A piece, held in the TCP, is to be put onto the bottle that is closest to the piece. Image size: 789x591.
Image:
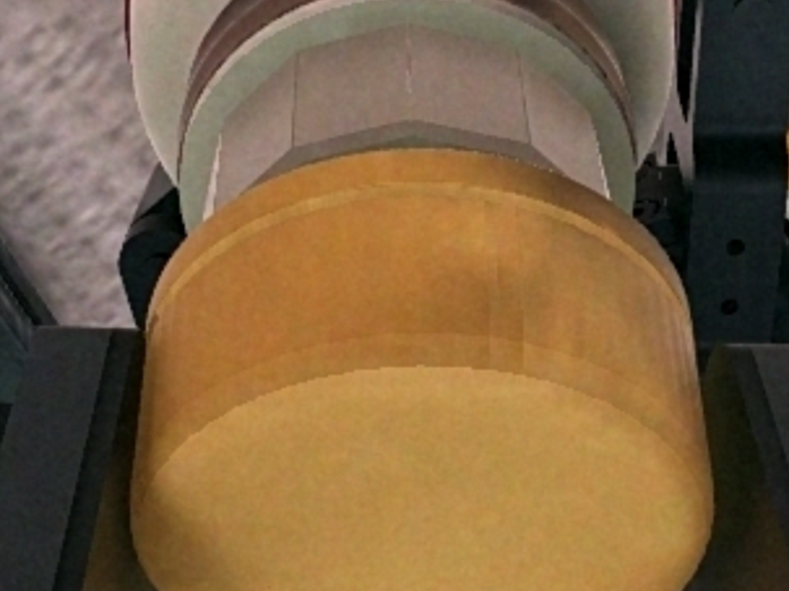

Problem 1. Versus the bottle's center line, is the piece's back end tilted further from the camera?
yes

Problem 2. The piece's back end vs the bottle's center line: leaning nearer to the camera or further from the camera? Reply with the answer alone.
further

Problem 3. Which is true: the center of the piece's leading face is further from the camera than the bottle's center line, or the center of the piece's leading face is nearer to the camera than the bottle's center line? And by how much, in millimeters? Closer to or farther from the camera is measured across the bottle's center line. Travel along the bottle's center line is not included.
2 mm nearer

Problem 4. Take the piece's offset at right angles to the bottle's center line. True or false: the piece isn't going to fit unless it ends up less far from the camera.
False

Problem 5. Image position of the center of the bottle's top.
(411, 302)

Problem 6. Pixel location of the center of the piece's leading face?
(418, 352)

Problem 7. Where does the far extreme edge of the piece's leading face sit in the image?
(424, 510)

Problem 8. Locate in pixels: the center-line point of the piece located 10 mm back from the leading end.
(420, 459)

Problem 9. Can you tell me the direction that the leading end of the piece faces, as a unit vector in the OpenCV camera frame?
[-0.01, -0.76, 0.65]

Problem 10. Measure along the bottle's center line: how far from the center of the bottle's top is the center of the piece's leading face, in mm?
8 mm

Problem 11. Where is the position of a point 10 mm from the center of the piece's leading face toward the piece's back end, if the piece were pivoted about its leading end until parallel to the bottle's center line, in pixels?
(422, 448)

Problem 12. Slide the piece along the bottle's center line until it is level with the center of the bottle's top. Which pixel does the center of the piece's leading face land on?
(415, 286)

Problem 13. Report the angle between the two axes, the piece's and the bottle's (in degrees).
6.8
